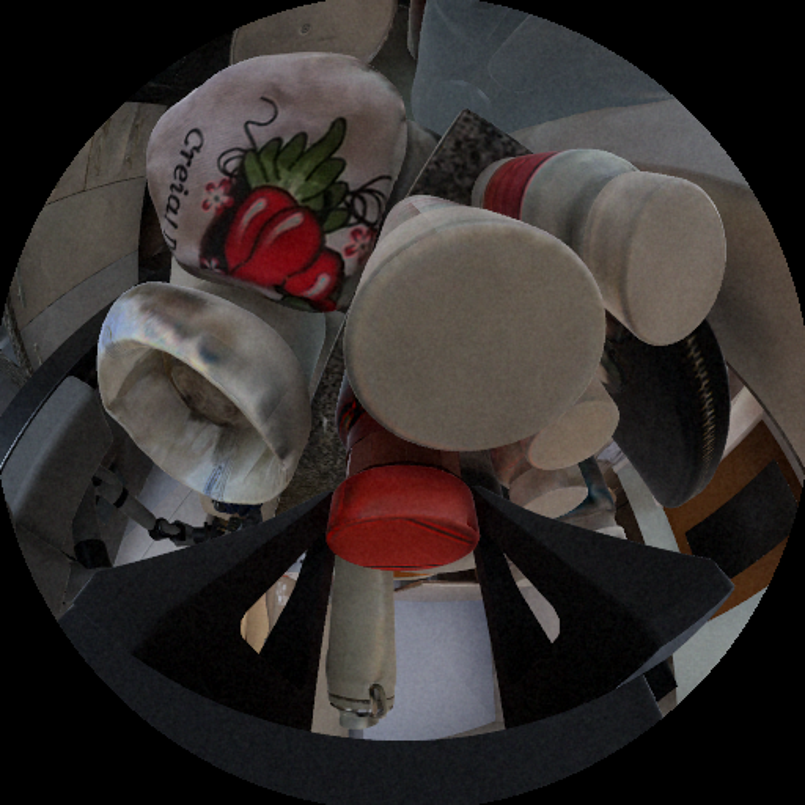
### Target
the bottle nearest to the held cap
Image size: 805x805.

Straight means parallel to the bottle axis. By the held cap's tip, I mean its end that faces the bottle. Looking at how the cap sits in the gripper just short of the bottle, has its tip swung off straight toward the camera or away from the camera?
Its tip has swung 4.5° away from the camera.
